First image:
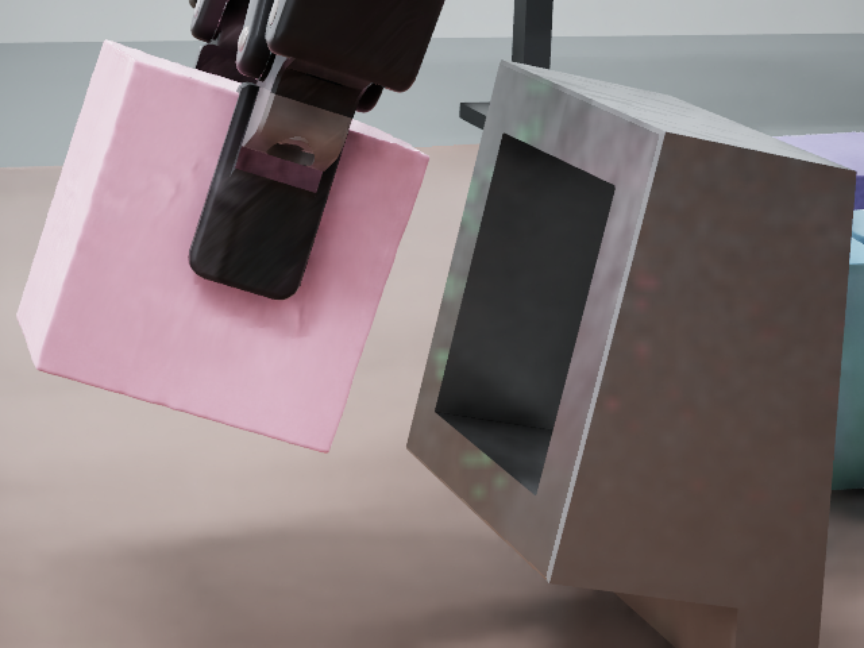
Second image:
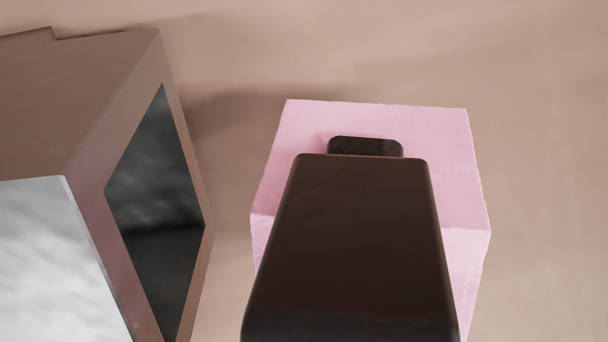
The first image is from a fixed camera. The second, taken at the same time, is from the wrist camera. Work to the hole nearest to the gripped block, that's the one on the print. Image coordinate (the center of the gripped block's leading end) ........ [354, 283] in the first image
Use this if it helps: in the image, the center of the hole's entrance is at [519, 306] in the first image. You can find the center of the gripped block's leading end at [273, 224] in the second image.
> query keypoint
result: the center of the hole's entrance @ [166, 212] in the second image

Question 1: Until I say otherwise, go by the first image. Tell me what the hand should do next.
Tilt the gripped block's tail end 7 deg toward the bottom of the picture and 6 deg toward the viewer, pivoting on its leading end. Roll it 2 deg clockwise, as seen from its tail end. Shift the gripped block 1.1 mm toward the top of the picture and 11.8 mm toward the viewer. Then guide it straight in.

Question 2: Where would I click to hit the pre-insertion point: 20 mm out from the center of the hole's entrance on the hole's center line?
[430, 290]

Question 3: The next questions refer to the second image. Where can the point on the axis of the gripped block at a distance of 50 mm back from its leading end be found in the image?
[429, 234]

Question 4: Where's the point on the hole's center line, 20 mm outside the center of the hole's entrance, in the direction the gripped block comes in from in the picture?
[228, 205]

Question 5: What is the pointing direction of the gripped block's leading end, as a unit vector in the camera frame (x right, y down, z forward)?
[-0.99, -0.05, 0.11]

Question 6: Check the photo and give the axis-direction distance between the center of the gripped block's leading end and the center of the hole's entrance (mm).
32.1 mm

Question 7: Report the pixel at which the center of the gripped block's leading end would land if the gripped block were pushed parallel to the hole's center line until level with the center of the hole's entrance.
[177, 233]

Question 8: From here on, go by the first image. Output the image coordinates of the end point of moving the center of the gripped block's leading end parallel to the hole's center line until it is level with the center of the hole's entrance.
[496, 307]
